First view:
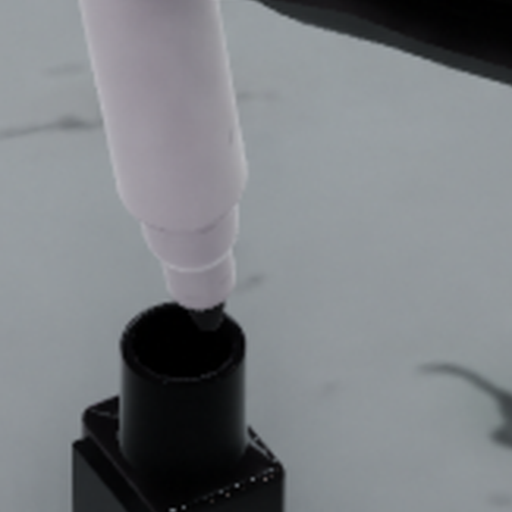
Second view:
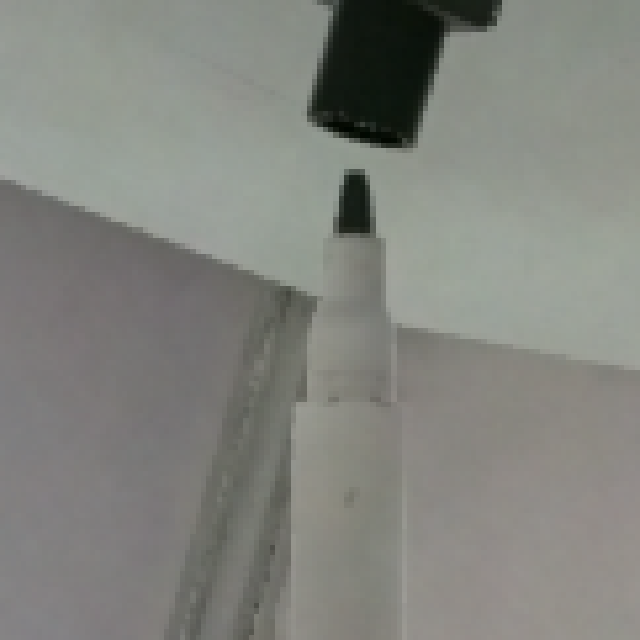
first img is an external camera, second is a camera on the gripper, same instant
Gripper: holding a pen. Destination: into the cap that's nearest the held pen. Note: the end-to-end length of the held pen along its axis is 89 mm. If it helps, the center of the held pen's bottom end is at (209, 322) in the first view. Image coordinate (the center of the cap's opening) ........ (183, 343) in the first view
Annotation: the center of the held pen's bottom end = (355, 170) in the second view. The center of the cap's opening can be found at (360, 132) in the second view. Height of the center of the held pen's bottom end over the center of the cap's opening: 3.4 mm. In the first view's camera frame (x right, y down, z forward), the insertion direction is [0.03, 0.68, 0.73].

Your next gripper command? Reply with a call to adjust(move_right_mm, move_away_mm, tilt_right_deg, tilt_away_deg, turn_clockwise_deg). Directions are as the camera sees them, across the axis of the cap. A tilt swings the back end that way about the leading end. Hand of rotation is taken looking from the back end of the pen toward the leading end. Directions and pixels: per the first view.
adjust(-1.9, 1.4, 6, 13, 0)
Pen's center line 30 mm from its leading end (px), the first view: (163, 79)
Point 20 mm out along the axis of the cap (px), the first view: (182, 138)
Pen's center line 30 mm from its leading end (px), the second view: (348, 552)
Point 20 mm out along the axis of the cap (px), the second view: (295, 375)
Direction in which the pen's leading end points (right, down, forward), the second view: [0.02, -1.00, -0.06]
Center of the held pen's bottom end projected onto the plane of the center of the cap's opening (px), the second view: (366, 129)
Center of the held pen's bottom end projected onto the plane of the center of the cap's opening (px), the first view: (209, 356)
